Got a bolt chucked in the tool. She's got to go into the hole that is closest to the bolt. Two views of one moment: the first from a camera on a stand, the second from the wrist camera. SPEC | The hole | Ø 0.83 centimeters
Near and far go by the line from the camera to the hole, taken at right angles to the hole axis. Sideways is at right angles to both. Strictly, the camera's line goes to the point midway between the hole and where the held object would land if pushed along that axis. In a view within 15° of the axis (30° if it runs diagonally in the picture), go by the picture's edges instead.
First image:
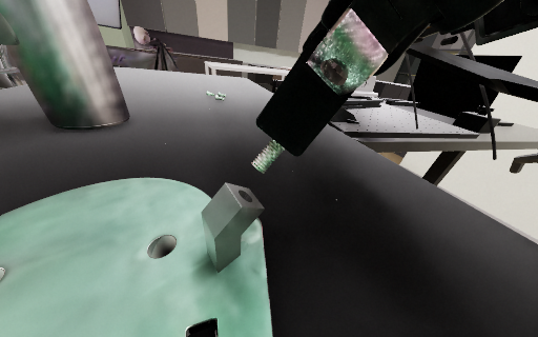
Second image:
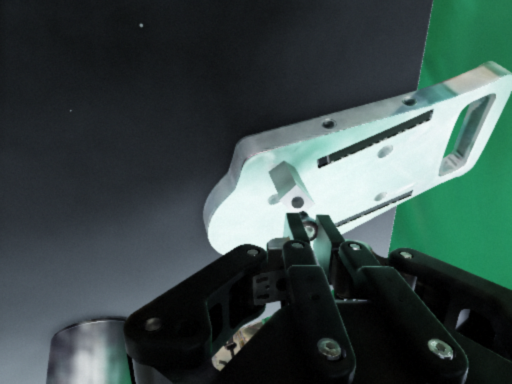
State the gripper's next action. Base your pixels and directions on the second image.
Move the bolt 4.7 mm to the near side. Then slide it straight in.
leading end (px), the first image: (257, 167)
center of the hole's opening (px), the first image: (245, 196)
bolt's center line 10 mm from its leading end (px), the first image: (272, 150)
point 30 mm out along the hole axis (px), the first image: (287, 147)
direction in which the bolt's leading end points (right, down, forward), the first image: [-0.65, 0.74, 0.15]
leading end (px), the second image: (302, 216)
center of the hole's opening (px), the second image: (297, 202)
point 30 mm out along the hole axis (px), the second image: (304, 218)
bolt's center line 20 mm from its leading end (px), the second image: (307, 229)
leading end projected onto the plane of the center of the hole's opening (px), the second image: (299, 209)
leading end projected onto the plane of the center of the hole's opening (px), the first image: (237, 191)
